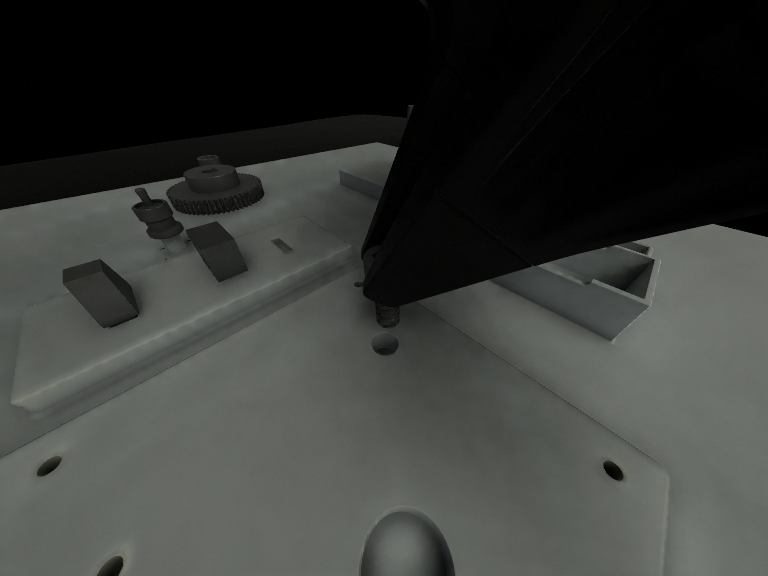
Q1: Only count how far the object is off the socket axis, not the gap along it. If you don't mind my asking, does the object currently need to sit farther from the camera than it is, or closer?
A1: closer
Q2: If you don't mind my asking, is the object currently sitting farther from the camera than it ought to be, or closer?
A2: farther
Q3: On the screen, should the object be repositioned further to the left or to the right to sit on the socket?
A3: It should be repositioned further to the left.
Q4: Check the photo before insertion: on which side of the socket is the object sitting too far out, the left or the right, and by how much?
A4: The right, 0.7 mm
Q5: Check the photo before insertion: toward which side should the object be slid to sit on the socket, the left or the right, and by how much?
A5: The left, 0.7 mm
